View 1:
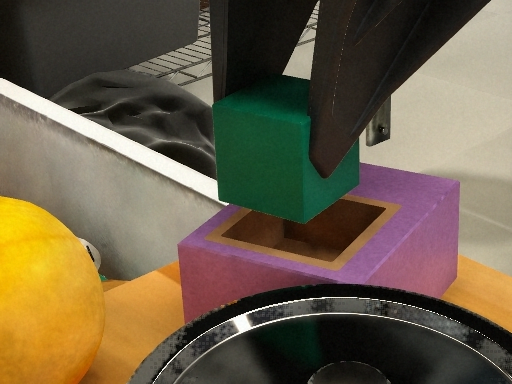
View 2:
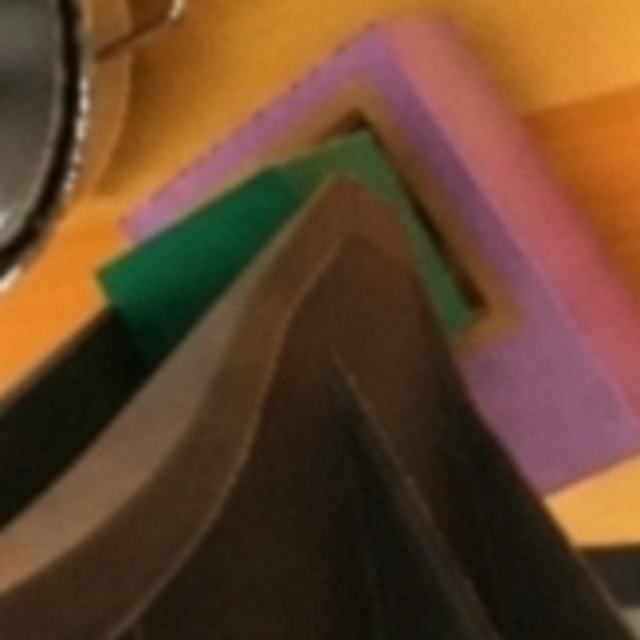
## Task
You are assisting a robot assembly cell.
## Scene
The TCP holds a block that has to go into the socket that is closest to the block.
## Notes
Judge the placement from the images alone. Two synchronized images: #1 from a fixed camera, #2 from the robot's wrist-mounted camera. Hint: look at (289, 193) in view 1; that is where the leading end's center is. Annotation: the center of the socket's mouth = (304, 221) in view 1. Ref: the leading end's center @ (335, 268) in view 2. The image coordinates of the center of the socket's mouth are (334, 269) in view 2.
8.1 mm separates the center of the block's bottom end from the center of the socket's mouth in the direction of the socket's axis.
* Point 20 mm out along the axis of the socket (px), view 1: (302, 157)
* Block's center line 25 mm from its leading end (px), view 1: (286, 109)
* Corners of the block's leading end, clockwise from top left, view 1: (217, 201), (276, 164), (360, 185), (304, 225)
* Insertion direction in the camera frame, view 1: [0.05, 0.90, 0.43]
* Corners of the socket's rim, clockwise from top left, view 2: (191, 229), (358, 105), (495, 314), (312, 418)
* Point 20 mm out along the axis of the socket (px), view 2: (273, 307)
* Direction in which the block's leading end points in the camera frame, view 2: [0.41, -0.22, 0.89]
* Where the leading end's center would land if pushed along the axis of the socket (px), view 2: (357, 254)
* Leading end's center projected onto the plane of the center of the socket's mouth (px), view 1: (290, 218)

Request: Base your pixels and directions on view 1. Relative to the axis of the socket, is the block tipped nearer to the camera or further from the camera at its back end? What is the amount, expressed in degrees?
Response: Further, 1°

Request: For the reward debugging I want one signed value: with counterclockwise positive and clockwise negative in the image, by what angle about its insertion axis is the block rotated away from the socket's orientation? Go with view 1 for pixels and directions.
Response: -5°

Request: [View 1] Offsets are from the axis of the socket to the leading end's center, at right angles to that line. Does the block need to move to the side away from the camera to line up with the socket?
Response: No

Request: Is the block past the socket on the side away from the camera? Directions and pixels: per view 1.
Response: Yes

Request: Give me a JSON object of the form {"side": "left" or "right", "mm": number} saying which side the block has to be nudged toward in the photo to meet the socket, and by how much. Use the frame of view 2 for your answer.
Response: {"side": "left", "mm": 3.7}

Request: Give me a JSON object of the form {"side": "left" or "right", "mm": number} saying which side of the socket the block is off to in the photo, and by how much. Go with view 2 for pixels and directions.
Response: {"side": "right", "mm": 3.7}
